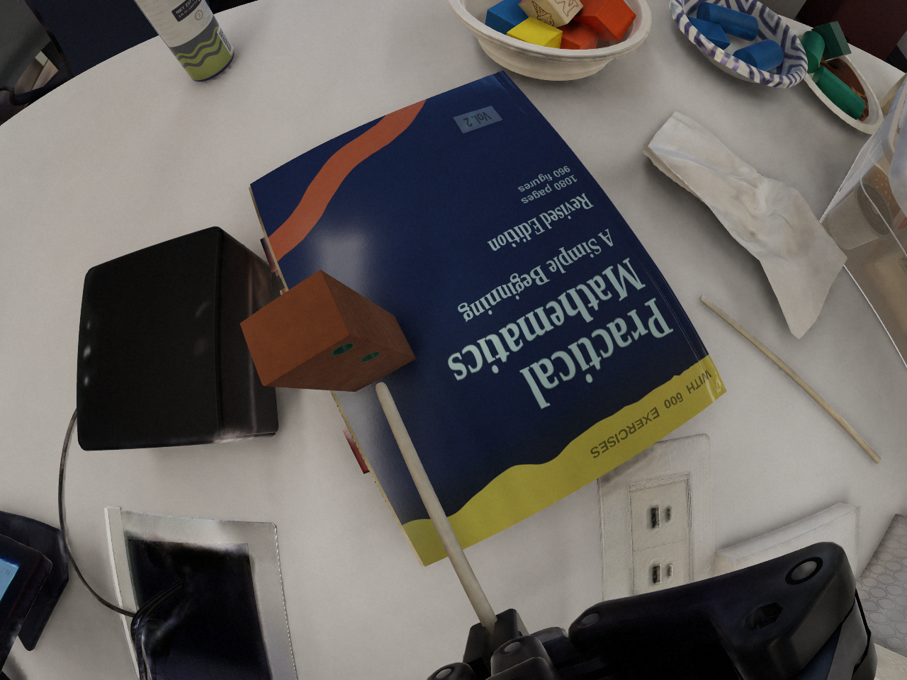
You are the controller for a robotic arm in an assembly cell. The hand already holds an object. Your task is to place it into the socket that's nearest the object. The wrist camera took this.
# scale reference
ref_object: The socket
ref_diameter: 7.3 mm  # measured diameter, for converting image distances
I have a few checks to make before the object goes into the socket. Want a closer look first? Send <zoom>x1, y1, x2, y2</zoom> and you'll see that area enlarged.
<zoom>300, 310, 440, 450</zoom>
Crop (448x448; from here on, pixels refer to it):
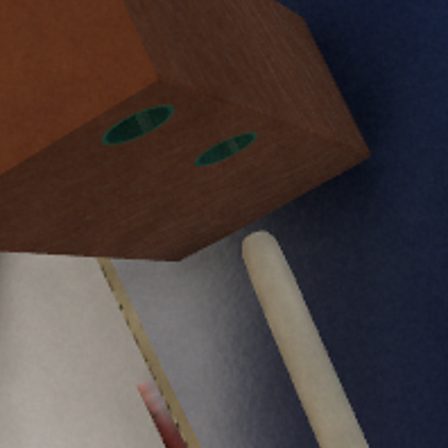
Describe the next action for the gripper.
Swing the object's tail end 2.8 degrees right and 17.9 degrees away from the camera, pivoting on its leading end. Shift the object 1 mm right and 5 mm away from the camera. Then push it straight in.
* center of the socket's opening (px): (225, 149)
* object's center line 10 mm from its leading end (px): (286, 312)
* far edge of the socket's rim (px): (228, 156)
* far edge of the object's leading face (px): (259, 247)
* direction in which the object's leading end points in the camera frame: [-0.42, -0.76, 0.49]
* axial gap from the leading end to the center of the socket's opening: 12 mm
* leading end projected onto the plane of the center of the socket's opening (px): (211, 145)
